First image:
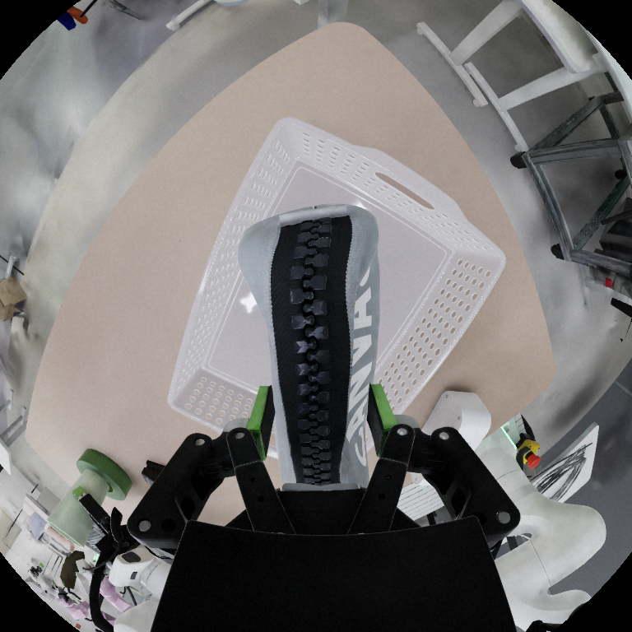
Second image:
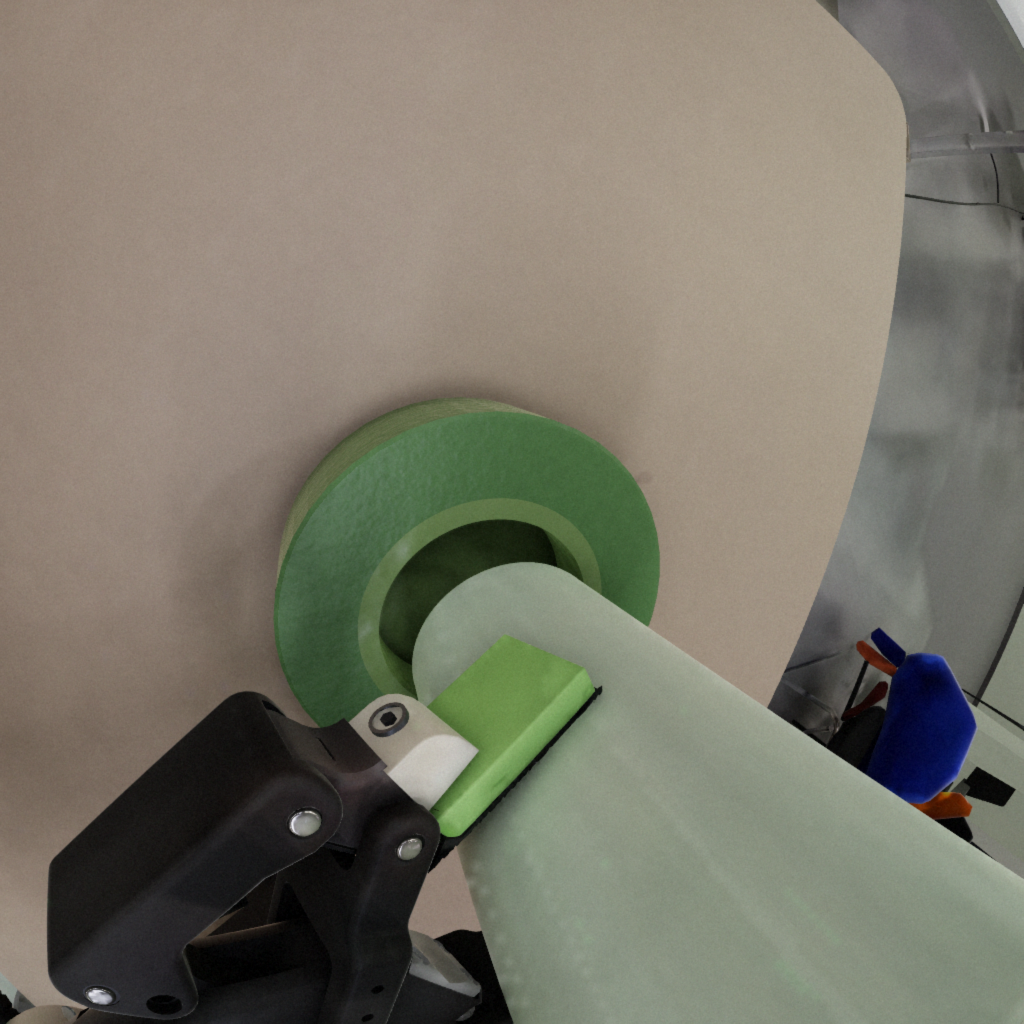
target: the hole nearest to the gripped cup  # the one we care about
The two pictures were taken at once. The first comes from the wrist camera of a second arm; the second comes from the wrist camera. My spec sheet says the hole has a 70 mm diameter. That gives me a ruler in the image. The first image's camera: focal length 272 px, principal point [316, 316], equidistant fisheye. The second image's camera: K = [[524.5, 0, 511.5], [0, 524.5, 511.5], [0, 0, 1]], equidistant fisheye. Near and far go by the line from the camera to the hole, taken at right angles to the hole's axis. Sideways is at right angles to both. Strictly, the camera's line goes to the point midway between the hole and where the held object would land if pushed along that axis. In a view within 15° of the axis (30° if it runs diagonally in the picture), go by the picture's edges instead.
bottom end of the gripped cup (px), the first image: [97, 479]
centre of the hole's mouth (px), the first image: [99, 482]
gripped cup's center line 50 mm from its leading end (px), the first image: [87, 495]
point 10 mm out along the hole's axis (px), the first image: [97, 485]
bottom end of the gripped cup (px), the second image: [508, 651]
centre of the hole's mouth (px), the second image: [488, 623]
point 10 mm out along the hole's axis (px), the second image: [498, 638]
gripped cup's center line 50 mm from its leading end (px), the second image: [576, 748]
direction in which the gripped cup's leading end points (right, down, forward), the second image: [-0.35, -0.30, 0.89]
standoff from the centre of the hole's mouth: 1.7 mm
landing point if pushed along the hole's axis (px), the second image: [507, 648]
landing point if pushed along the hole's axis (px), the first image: [97, 478]

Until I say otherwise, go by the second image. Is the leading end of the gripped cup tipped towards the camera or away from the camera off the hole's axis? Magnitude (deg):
away, 1°

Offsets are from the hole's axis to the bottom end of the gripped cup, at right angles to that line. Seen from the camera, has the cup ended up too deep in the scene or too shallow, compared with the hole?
Too deep

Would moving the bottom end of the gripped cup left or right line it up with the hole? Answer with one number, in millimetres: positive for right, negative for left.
-0.5

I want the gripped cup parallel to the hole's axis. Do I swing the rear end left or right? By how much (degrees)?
0°

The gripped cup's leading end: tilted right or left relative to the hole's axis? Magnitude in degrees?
0°

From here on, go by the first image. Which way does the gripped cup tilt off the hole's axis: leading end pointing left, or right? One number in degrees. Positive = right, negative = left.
-1
